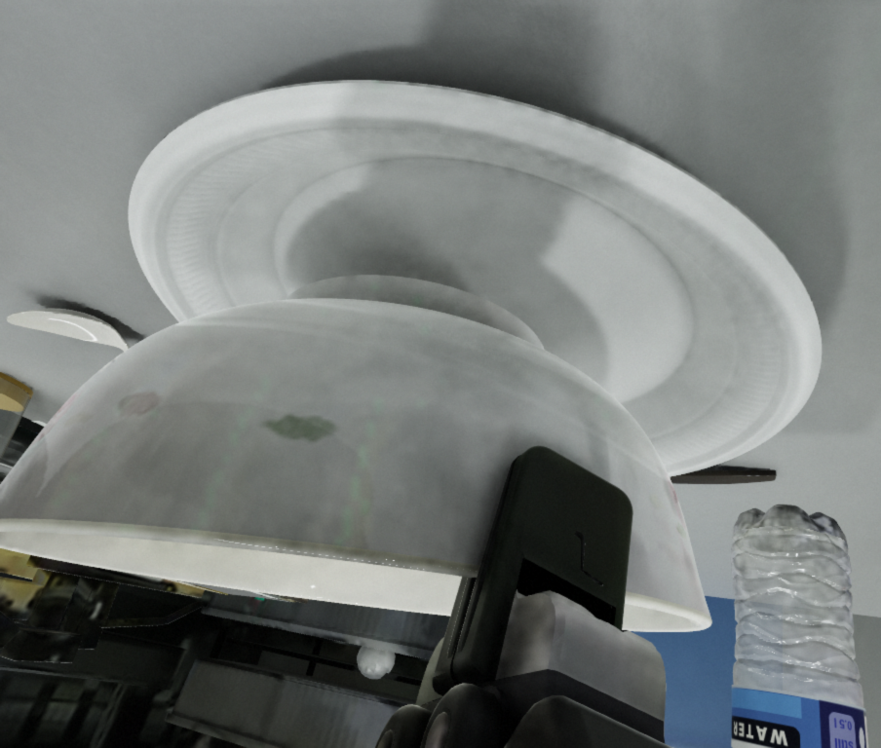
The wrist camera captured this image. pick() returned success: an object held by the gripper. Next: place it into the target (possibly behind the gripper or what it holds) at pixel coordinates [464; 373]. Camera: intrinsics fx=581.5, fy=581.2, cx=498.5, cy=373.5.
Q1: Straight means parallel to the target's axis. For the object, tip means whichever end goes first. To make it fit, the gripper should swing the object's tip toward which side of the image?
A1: Right

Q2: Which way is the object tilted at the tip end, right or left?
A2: Left

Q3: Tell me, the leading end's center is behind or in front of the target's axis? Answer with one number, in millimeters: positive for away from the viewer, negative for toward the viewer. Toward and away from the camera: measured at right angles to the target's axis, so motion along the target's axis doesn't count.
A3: -16.6

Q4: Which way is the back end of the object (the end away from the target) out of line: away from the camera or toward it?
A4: Away from the camera

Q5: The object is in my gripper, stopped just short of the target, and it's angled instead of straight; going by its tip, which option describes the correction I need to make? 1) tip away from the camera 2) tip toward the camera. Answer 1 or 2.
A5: 1

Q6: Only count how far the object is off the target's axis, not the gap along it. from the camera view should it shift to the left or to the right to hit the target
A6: to the right

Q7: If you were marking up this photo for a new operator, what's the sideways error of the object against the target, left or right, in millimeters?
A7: Left, 18.7 mm
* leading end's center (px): (414, 351)
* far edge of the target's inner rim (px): (432, 459)
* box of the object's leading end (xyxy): [276, 274, 546, 402]
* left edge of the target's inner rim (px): (168, 293)
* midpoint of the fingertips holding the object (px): (560, 485)
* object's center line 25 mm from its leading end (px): (400, 422)
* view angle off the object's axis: 64 degrees
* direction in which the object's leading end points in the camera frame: [0.10, -0.90, 0.42]
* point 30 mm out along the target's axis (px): (445, 450)
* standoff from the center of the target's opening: 5.5 mm
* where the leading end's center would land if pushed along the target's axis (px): (418, 337)
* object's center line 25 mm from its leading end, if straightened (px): (393, 419)
